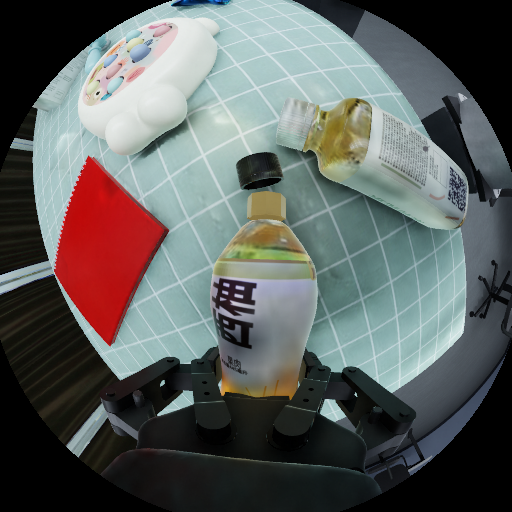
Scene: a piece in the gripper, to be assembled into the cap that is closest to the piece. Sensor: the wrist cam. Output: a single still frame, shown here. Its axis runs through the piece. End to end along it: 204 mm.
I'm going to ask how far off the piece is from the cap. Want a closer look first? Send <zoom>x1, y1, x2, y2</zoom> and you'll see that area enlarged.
<zoom>200, 140, 390, 330</zoom>
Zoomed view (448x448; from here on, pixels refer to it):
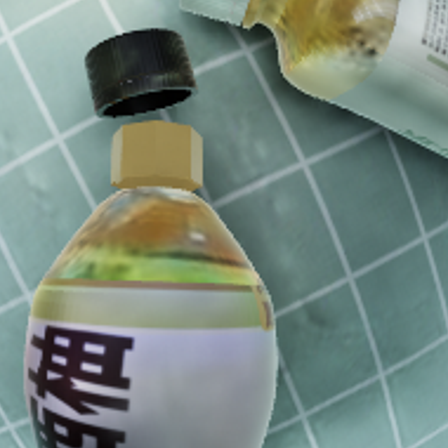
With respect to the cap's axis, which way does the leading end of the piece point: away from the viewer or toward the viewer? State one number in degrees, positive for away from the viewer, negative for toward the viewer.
12
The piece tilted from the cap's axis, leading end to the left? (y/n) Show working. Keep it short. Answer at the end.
Leading end at (157, 136)
50 mm back along its center line: (152, 314)
If it were straight, that would be at (194, 304)
The difference has a component of 41.5 px to the left
At about 3.53 px/mm, that's 41.5 / 3.53 = 11.8 mm
Its back end leans asin(11.8 / 50) = 14° that way, so its leading end points to the right
So: no
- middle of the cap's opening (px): (147, 103)
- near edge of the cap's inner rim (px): (144, 93)
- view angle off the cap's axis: 78°
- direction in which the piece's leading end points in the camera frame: [0.03, -1.00, 0.03]
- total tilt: 18°
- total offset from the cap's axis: 2.7 mm
